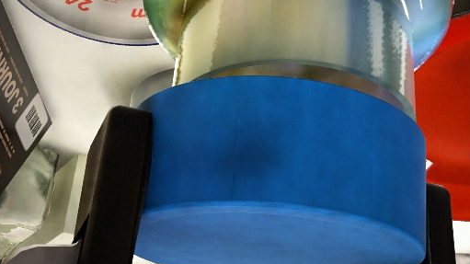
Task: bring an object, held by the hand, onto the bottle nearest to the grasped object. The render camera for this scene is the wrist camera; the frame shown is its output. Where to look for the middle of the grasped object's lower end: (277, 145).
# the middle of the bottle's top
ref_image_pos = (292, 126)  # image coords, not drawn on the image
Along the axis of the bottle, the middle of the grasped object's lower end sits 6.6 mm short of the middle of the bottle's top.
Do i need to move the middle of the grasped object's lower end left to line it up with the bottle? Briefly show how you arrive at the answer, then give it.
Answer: Leading end at (277, 145), bottle at (292, 126)
Gap along the axis ≈ 6.6 mm
Pushed straight on, it lands at (278, 116)
Its miss has a component of 14.2 px left
Scale that way ≈ 4.74 px/mm
Offset = 14.2 / 4.74 = 3.0 mm
=> No
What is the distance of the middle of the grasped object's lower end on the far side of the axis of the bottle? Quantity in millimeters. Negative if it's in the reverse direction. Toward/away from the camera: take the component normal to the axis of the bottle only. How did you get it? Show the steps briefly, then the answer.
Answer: Leading end at (277, 145), bottle at (292, 126)
Gap along the axis ≈ 6.6 mm
Pushed straight on, it lands at (278, 116)
Its miss has a component of 9.3 px toward the camera
Scale that way ≈ 2.23 px/mm
Offset = 9.3 / 2.23 = 4.2 mm
=> -4.2
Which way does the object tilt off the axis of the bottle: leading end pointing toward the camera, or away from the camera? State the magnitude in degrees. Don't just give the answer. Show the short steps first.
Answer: If it were straight, the object would be seen about 64° from end-on
It's seen about 67° from end-on
Its tail end leans 67 - 64 = 3° away from the camera, so its leading end points toward the camera
=> 3° toward
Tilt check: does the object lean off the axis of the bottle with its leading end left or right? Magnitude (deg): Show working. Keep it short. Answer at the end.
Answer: Leading end at (277, 145)
20 mm back along its center line: (269, 240)
If it were straight, that would be at (272, 239)
The difference has a component of 2.2 px left
At about 5.22 px/mm, that's 2.2 / 5.22 = 0.4 mm
Its tail end leans asin(0.4 / 20) = 1° that way, so its leading end points right
=> 1° right
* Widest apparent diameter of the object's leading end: 297 px
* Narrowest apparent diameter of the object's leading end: 117 px
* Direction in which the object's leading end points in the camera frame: [0.06, -0.92, 0.39]
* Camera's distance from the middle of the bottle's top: 14.8 cm
